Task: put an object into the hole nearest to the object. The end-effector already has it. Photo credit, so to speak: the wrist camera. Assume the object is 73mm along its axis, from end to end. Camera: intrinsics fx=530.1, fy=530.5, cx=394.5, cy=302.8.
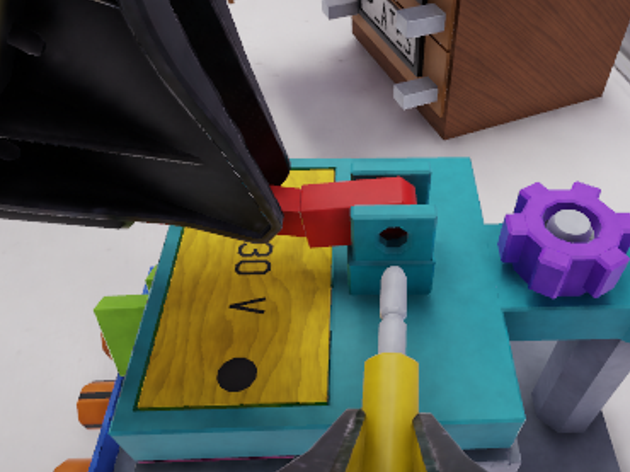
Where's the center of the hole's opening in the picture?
(393, 240)
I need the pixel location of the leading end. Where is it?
(394, 270)
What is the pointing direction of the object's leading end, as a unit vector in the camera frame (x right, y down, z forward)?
[0.02, -0.83, 0.56]
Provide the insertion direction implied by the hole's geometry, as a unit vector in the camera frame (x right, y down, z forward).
[-0.03, -0.80, 0.60]
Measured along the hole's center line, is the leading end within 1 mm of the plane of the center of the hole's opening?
No
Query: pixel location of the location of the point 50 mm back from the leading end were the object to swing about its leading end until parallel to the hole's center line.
(400, 414)
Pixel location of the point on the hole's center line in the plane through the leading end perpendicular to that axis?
(394, 267)
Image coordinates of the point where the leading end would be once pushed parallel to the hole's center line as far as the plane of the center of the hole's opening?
(393, 242)
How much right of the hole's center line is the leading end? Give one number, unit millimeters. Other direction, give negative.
0
